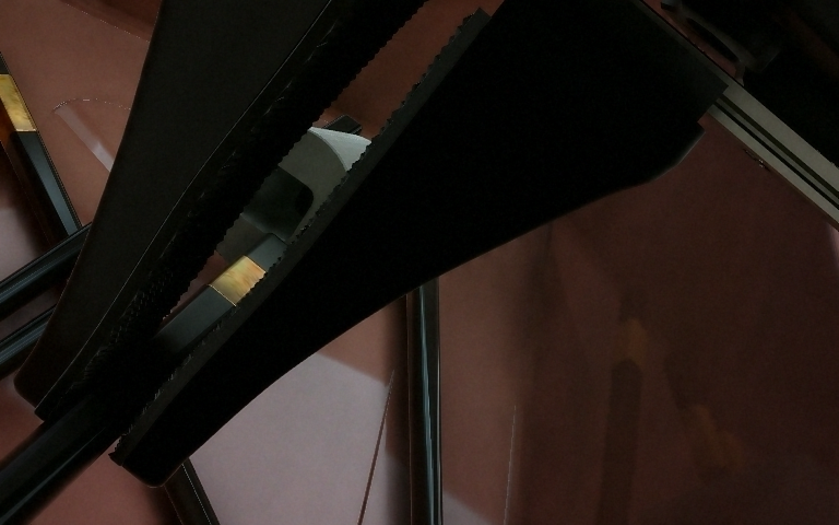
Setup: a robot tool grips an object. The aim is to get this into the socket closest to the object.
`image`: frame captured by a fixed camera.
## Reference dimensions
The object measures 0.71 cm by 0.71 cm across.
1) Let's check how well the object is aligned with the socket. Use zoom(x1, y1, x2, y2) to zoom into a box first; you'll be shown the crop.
zoom(80, 90, 410, 420)
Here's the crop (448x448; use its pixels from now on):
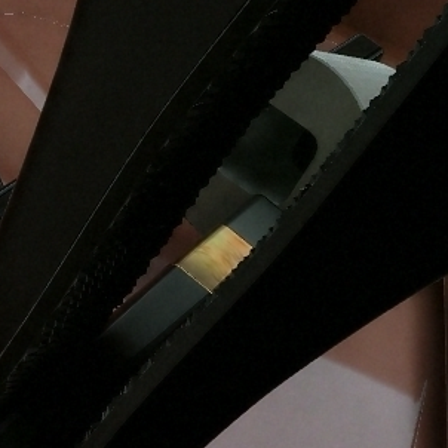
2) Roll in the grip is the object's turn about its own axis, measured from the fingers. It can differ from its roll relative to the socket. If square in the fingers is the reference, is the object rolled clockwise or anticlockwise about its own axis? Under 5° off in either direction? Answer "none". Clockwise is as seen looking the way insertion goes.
none
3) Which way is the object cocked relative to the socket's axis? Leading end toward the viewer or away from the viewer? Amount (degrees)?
1° away
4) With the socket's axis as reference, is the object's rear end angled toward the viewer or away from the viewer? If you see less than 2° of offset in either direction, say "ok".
ok
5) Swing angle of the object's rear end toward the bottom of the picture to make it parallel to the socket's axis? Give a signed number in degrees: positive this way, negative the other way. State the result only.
-10
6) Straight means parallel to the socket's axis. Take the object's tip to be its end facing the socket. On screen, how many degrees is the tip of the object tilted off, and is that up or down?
10°, up
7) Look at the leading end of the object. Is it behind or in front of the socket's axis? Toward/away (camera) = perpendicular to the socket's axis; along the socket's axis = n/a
behind
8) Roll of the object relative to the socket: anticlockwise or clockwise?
clockwise
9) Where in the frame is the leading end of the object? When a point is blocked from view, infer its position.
(262, 224)
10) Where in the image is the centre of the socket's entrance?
(266, 153)
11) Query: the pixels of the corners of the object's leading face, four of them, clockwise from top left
(257, 187), (299, 221), (267, 260), (226, 227)
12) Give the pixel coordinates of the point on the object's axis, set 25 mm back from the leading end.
(208, 273)
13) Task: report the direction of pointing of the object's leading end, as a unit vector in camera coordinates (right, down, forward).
[0.14, -0.24, 0.96]
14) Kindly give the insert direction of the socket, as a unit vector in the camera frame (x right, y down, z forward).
[0.18, -0.06, 0.98]
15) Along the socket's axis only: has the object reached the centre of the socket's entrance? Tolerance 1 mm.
yes
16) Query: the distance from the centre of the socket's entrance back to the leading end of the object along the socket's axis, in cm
0.1
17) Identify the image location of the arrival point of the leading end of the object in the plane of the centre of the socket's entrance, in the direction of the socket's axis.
(264, 224)
